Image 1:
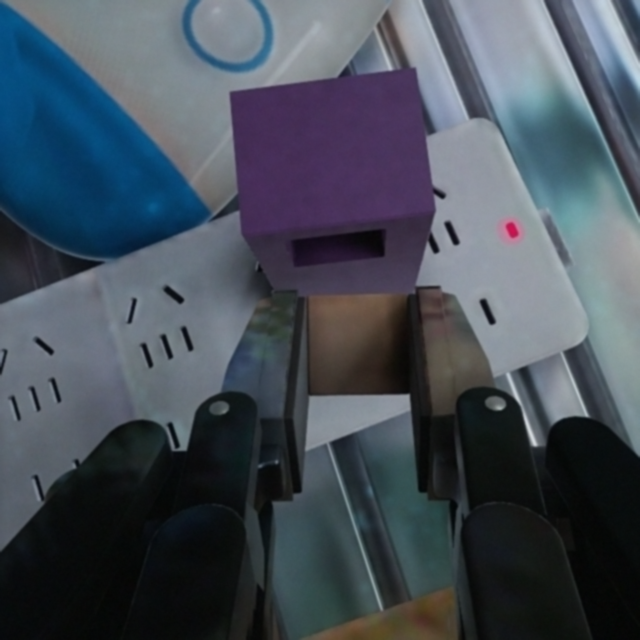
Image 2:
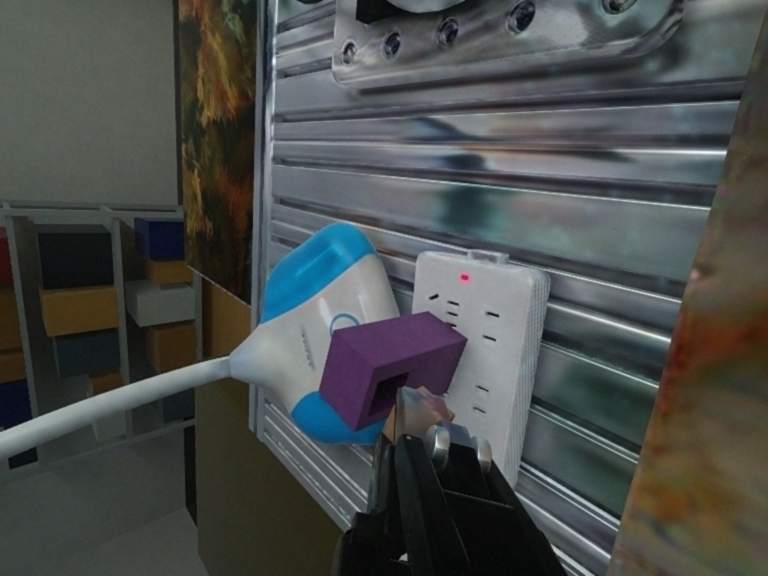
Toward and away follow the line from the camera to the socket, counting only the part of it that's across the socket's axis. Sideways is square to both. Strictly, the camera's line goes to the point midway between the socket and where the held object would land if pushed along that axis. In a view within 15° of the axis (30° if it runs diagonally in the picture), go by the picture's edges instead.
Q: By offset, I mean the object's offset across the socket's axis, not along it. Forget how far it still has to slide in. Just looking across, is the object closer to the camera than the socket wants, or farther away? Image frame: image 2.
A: closer
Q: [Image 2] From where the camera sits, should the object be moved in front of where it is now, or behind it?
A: behind
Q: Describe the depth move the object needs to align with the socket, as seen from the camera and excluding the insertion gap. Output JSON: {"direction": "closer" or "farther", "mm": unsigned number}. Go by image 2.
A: {"direction": "farther", "mm": 5}
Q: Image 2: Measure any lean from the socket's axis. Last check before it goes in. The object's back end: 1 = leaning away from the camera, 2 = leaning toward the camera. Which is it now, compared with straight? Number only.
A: 1
